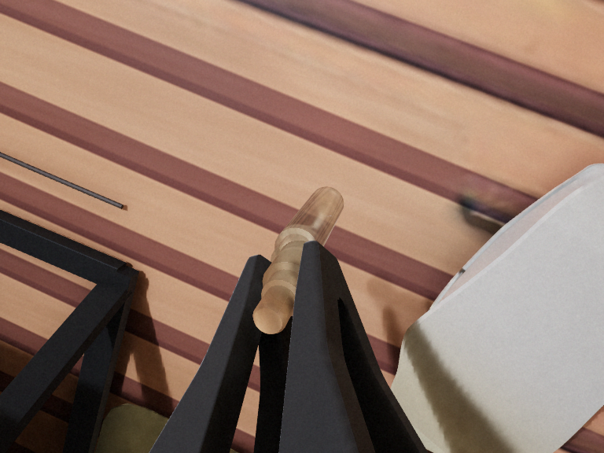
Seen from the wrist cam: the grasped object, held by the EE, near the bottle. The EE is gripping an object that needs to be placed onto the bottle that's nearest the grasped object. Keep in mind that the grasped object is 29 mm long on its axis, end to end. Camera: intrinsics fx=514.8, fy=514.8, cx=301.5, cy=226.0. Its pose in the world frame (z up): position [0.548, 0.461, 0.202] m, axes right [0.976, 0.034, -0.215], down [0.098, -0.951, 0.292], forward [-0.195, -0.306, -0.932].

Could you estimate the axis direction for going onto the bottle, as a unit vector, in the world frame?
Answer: [0.00, 0.00, -1.00]

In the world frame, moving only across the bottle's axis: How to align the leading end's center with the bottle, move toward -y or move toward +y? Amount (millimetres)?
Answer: -y, 1.7 mm

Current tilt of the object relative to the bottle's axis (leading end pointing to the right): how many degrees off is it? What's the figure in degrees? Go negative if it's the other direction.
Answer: 3

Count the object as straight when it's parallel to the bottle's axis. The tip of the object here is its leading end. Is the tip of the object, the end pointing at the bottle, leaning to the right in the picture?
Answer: Yes

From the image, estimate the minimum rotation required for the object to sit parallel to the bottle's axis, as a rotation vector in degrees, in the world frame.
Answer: [-6, 3, 0]

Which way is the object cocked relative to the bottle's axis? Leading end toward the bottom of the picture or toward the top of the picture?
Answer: Up

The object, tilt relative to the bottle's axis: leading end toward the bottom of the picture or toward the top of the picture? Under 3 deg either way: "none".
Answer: Up

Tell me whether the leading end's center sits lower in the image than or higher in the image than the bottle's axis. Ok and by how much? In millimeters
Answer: Higher, 1.6 mm

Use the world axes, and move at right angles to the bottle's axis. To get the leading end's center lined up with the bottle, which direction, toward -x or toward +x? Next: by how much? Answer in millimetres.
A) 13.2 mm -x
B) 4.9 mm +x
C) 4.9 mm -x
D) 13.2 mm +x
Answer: C

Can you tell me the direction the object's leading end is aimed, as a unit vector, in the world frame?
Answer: [0.05, 0.11, -0.99]
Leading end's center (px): (302, 263)
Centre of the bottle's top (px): (288, 262)
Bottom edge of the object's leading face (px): (302, 285)
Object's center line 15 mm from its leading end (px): (286, 290)
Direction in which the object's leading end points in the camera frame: [0.27, -0.39, 0.88]
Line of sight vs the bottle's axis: 25 deg
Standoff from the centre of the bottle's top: 4.0 mm
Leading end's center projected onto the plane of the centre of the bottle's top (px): (305, 258)
